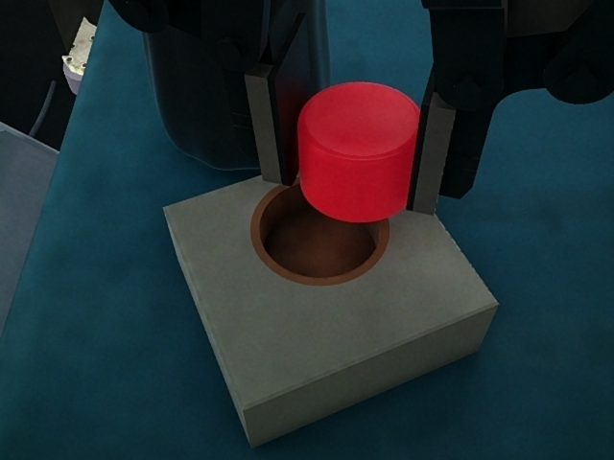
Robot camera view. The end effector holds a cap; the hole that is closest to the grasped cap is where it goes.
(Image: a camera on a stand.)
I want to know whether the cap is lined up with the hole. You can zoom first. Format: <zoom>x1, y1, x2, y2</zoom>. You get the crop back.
<zoom>140, 10, 520, 390</zoom>
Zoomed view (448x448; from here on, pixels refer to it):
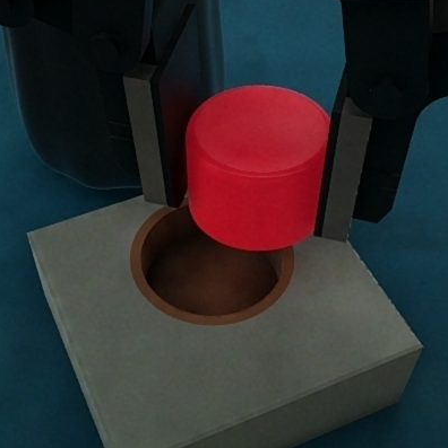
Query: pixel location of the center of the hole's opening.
[212, 255]
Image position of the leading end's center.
[257, 199]
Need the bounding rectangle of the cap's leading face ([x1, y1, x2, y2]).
[188, 153, 326, 250]
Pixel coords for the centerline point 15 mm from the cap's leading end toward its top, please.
[259, 147]
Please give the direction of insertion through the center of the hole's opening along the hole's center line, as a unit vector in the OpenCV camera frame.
[0.01, 0.60, 0.80]
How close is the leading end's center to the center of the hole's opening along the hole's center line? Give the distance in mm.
13.0 mm
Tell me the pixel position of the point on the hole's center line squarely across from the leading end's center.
[212, 219]
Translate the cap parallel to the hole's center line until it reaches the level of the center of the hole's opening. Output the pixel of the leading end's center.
[254, 235]
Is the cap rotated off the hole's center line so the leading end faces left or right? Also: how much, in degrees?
1.3° right
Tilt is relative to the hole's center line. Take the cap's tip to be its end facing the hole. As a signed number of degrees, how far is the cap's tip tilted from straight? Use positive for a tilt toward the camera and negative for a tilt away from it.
+3.7°
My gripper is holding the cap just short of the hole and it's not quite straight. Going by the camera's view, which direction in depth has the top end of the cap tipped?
Away from the camera
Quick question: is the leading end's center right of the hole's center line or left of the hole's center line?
right
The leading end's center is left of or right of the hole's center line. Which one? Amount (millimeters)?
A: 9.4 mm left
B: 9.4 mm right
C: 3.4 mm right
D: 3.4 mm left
B
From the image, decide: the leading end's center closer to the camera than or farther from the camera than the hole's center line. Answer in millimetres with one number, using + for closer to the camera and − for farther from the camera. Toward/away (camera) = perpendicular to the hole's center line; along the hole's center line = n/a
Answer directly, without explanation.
-6.4
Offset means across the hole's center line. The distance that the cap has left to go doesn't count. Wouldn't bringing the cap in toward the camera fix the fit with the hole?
Yes
